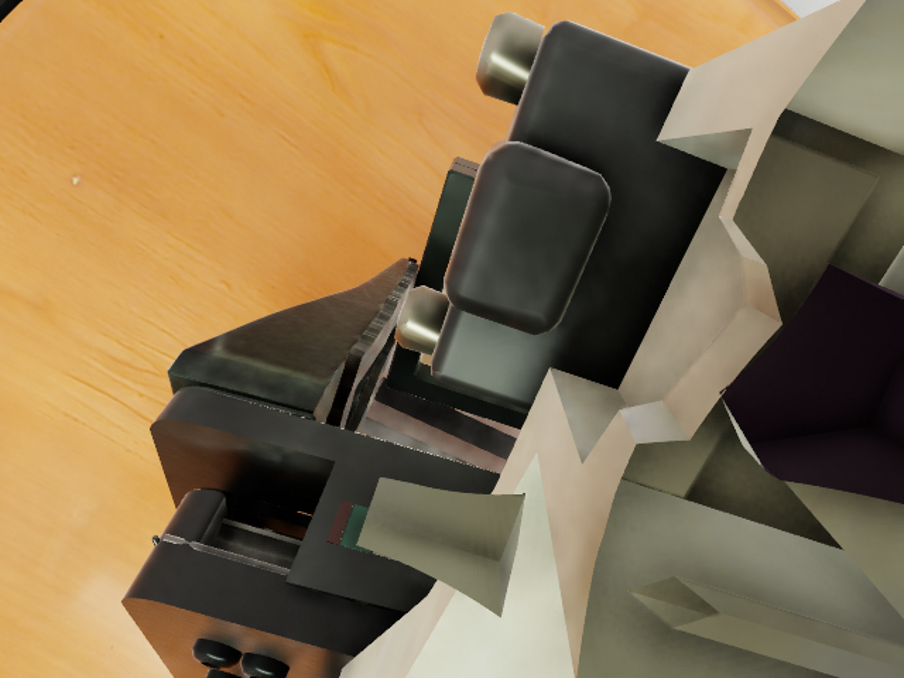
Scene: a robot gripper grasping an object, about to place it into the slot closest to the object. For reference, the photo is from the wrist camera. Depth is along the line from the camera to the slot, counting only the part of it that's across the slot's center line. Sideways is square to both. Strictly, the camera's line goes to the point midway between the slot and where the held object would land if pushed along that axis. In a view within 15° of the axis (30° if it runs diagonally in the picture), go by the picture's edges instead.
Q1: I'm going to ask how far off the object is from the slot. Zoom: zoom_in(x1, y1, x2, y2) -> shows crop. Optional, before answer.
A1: zoom_in(220, 210, 640, 630)
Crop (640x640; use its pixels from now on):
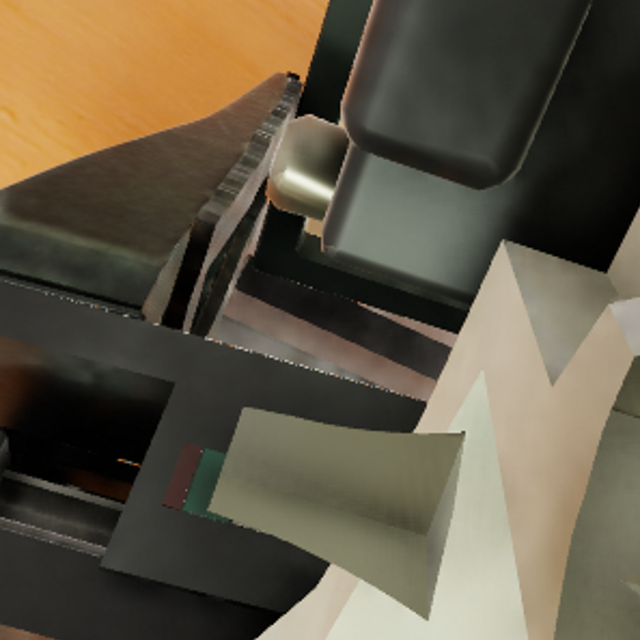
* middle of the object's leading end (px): [413, 300]
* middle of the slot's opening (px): [390, 338]
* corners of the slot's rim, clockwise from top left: [248, 253], [527, 382], [536, 426], [234, 288]
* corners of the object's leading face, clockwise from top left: [264, 230], [563, 327], [570, 372], [249, 269]
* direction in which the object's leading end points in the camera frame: [-0.29, 0.78, 0.56]
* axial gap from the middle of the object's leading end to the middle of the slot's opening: 11.4 mm
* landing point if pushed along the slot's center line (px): [389, 339]

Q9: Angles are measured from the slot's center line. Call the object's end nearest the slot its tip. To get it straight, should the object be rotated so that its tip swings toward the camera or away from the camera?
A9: Toward the camera

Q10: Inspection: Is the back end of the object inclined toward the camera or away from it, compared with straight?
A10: The back end is inclined 12° toward the camera.

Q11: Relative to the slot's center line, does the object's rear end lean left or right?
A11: left

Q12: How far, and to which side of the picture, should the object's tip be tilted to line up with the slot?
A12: 5° to the left
